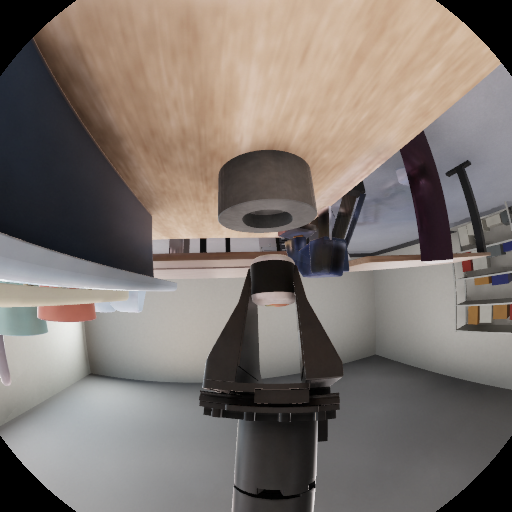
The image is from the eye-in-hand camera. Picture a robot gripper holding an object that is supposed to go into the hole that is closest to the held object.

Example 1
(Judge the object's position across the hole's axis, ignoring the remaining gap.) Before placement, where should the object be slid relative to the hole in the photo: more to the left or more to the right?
It should be slid more to the left.

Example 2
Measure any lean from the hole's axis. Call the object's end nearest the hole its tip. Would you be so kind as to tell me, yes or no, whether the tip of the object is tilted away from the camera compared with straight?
Yes

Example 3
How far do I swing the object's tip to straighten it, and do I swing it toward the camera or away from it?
10°, toward the camera

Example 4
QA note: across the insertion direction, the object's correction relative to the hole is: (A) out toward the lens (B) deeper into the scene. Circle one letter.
A

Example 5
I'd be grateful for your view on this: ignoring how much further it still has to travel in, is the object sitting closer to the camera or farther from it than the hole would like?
farther

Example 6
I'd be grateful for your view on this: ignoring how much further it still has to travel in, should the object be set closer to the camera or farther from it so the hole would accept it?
closer
